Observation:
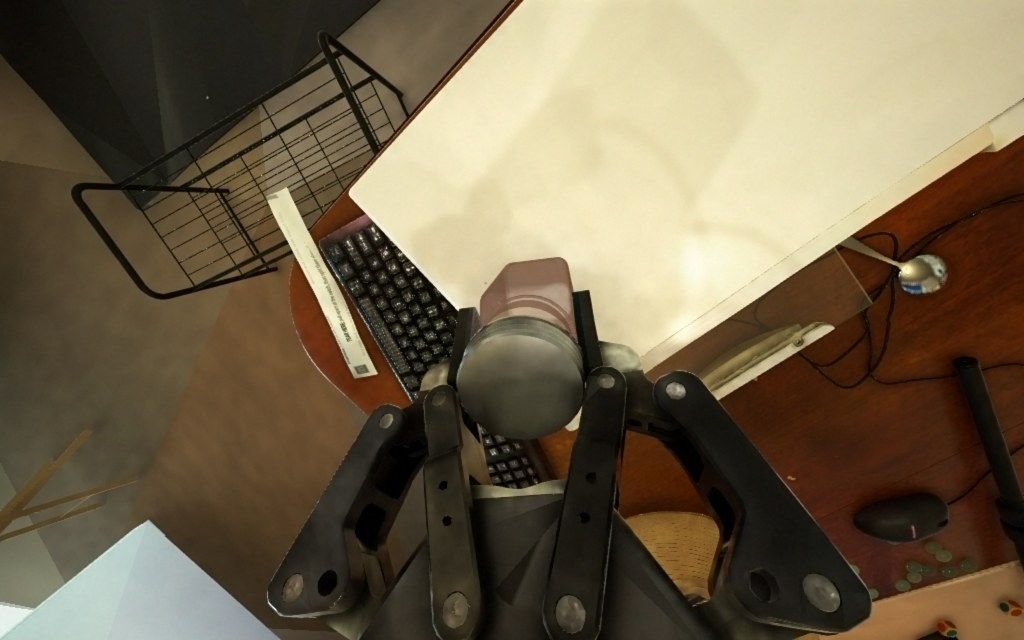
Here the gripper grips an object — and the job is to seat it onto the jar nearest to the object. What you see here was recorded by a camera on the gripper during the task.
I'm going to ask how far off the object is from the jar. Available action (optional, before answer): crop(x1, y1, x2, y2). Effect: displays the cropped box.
crop(370, 270, 590, 490)
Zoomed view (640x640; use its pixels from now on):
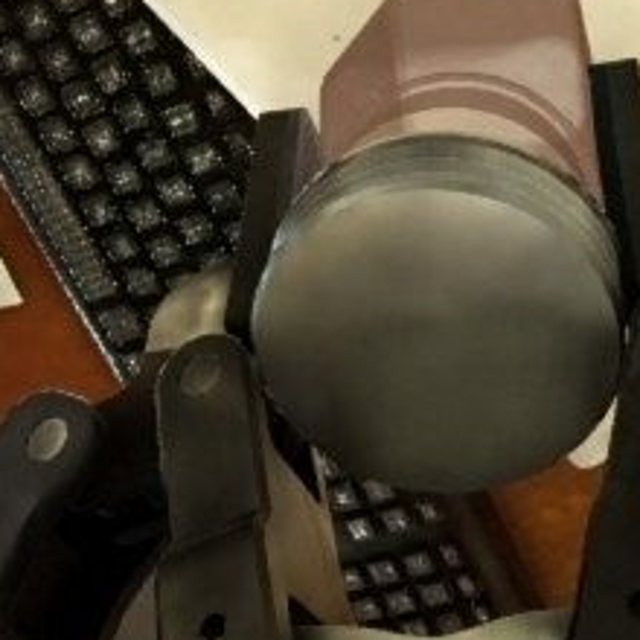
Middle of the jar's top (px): (450, 245)
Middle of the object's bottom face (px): (446, 294)
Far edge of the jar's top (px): (439, 370)
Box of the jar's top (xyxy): [311, 108, 592, 369]
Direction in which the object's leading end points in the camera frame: [0.10, -0.43, 0.90]
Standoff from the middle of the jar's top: 10.6 mm
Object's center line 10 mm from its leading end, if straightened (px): (442, 334)
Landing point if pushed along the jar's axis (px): (449, 257)
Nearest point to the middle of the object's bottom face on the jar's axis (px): (447, 281)
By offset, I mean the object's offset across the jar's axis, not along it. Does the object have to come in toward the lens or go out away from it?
in
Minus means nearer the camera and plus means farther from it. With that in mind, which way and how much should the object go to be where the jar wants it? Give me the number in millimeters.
-1.7 mm
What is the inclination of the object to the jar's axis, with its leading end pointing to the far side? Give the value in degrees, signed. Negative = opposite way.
-7.2
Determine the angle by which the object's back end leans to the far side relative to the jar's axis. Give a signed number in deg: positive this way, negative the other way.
7.2
